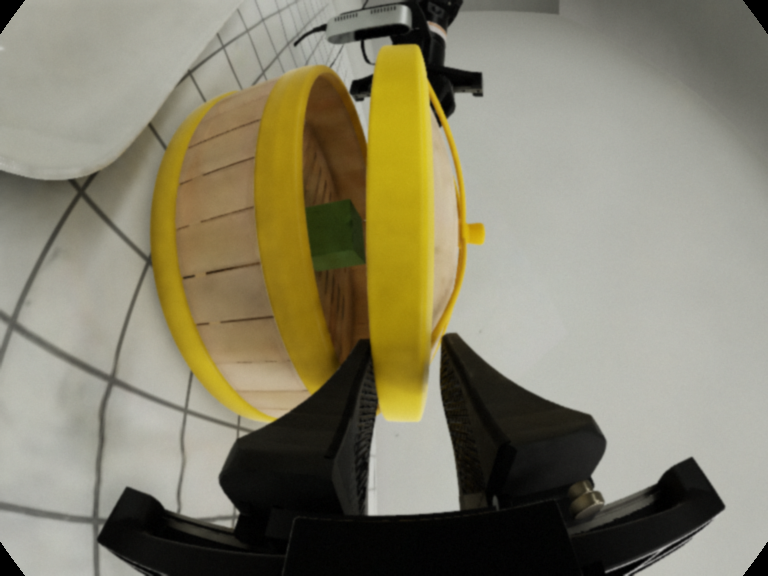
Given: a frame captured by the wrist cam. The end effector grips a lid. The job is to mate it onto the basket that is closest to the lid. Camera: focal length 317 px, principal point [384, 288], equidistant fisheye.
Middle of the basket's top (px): [367, 238]
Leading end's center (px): [397, 233]
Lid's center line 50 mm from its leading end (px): [479, 234]
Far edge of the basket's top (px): [386, 235]
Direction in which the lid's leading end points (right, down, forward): [-0.99, -0.01, 0.14]
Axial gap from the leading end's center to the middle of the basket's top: 19.7 mm
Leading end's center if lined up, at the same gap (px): [398, 233]
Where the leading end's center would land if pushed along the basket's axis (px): [366, 238]
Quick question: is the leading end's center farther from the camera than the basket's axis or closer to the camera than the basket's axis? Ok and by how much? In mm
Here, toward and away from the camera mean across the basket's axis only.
Can't tell exactly from this view: somewhere between 6.0 mm closer and 9.0 mm farther. A closer look or another angle would help.
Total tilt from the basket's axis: 7.8 degrees
